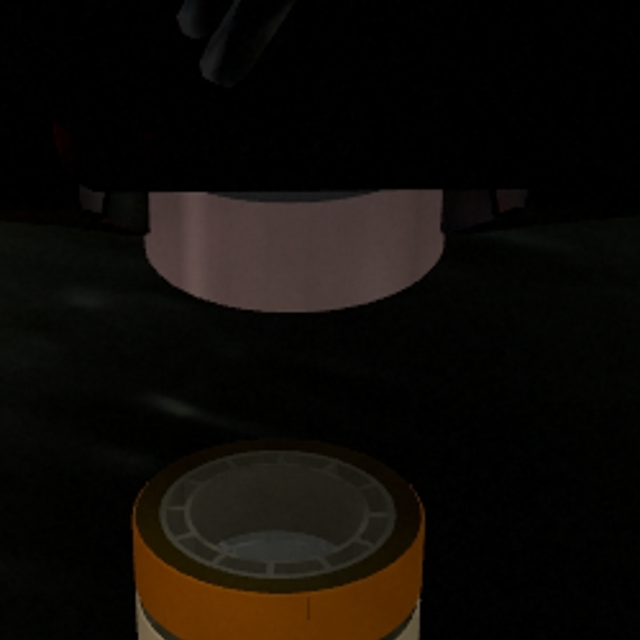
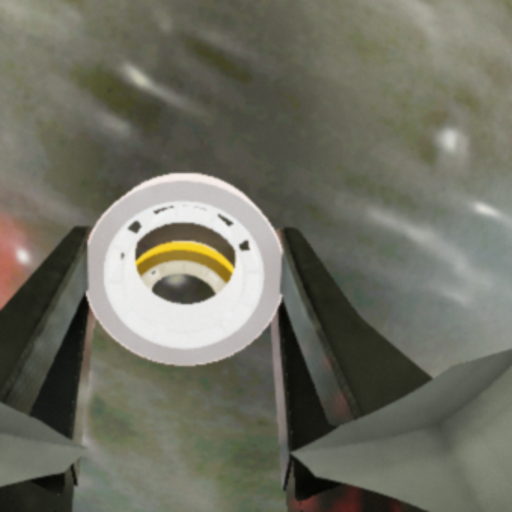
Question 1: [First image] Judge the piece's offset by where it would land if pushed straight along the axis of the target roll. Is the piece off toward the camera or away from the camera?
away from the camera

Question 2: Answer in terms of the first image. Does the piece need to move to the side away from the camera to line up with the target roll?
No

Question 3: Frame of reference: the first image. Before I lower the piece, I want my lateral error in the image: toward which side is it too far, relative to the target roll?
The right.

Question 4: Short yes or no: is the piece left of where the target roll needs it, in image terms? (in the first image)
No

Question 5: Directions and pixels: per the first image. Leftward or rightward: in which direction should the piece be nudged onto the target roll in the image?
Leftward

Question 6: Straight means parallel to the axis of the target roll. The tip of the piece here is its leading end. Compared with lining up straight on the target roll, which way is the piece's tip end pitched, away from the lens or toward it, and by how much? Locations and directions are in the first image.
Away from the lens, 2°
